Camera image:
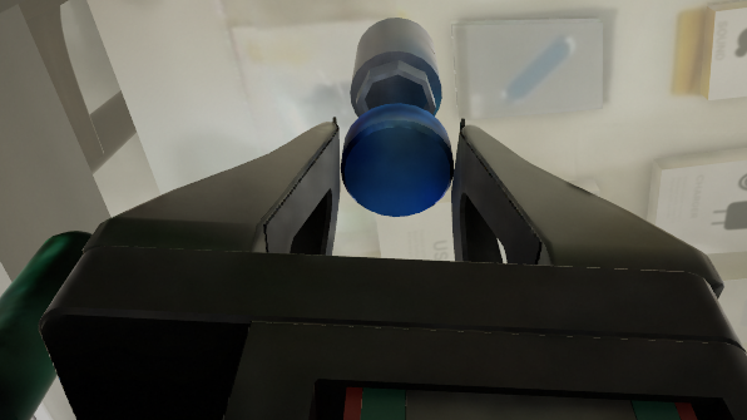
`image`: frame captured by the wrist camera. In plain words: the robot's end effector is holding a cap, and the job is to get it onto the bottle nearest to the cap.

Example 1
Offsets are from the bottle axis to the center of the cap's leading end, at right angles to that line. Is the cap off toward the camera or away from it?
away
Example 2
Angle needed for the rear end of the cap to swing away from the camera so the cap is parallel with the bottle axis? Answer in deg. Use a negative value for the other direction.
-1
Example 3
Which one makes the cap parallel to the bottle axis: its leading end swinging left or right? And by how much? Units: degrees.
0°
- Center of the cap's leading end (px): (396, 152)
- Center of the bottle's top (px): (396, 106)
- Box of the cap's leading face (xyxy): [342, 103, 450, 197]
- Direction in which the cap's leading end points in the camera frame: [0.00, -0.51, 0.86]
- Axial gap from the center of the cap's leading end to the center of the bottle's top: 17.5 mm
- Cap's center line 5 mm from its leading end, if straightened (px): (397, 162)
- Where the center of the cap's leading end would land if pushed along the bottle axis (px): (396, 120)
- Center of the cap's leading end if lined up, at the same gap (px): (396, 137)
